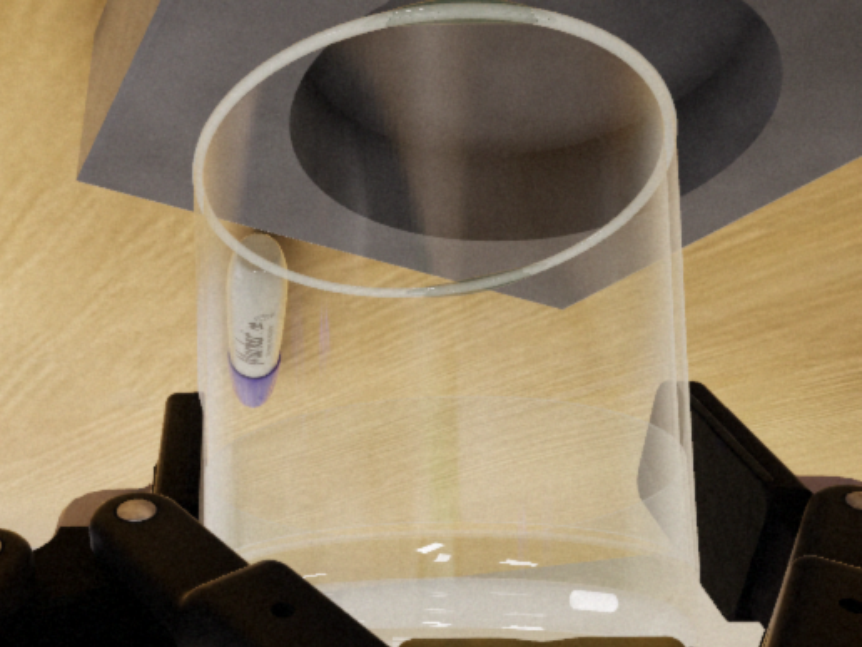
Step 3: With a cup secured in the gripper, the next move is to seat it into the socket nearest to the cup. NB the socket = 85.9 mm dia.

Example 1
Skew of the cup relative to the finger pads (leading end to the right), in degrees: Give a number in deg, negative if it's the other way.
2
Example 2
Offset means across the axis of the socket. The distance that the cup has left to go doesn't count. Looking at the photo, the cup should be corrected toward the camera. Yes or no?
No
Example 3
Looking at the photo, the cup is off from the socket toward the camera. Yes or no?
Yes
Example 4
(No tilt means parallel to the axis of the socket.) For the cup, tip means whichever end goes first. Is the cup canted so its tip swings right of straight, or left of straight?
Left
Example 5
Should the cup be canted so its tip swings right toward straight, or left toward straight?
Right
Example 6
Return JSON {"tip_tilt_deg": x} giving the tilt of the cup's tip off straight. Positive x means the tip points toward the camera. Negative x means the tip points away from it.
{"tip_tilt_deg": -3}
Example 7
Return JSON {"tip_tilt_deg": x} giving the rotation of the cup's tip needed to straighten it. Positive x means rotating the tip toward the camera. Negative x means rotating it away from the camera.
{"tip_tilt_deg": 3}
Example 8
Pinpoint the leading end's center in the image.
[425, 174]
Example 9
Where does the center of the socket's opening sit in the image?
[520, 130]
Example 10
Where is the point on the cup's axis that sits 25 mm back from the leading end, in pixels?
[429, 299]
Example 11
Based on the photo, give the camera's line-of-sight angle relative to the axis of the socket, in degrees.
57
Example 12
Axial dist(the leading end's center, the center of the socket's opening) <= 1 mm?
no
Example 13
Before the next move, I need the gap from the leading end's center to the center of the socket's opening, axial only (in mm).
14.1
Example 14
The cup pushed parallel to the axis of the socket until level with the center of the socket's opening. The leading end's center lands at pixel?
[427, 104]
